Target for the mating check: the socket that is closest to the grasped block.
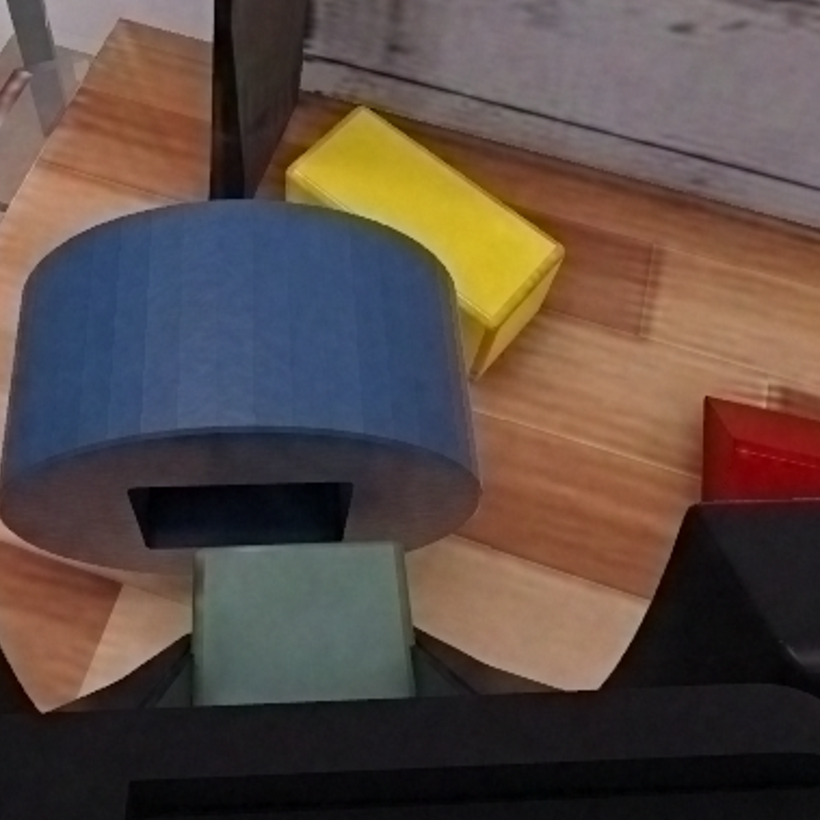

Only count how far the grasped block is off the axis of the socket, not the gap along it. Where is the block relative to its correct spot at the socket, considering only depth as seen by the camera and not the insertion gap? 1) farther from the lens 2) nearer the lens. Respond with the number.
2

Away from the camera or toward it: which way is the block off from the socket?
toward

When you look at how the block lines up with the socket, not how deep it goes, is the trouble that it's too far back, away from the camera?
No

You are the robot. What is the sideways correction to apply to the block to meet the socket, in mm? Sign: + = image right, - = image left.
-8.2 mm

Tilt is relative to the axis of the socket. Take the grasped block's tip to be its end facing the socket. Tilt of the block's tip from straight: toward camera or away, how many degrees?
Away, 7°

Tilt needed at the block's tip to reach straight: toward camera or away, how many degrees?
Toward, 7°

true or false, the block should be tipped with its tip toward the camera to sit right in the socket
true
